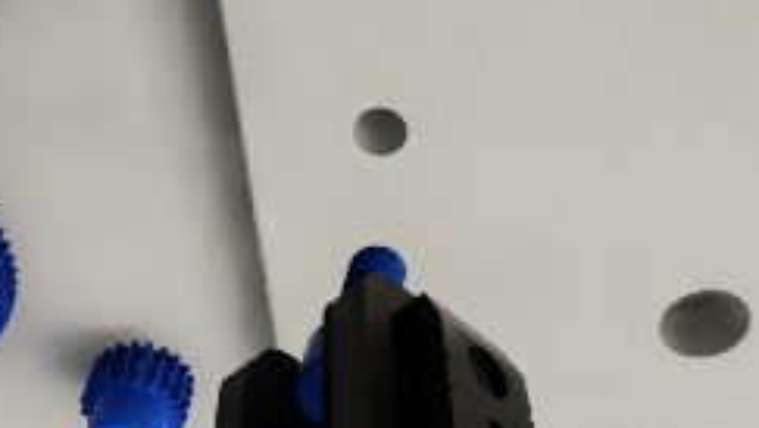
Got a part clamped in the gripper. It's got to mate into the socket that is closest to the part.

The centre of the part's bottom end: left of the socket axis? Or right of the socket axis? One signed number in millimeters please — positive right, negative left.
1.2
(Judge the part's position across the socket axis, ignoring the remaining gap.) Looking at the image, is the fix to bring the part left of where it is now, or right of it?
The fix is to bring it left.
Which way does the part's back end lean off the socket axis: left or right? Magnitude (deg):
Unclear from this view: somewhere between 31.0° left and 2.0° left. I'd look again from closer, or from another side.
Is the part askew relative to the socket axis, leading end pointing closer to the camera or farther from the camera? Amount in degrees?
Can't tell exactly from this view: somewhere between 20.0° closer and 9.0° farther. I'd look again from closer, or from another side.
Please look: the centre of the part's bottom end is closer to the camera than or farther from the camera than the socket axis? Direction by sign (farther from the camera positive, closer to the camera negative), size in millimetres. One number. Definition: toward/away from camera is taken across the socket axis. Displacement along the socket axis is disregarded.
2.1
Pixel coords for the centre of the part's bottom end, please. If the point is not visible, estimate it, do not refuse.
[377, 268]
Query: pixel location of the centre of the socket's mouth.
[379, 132]
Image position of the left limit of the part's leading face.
[348, 265]
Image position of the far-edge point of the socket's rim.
[377, 155]
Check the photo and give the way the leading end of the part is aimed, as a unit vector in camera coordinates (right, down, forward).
[0.11, -0.52, 0.85]
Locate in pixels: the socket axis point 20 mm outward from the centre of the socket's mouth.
[373, 203]
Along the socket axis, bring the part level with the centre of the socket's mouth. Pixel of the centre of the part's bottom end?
[386, 144]
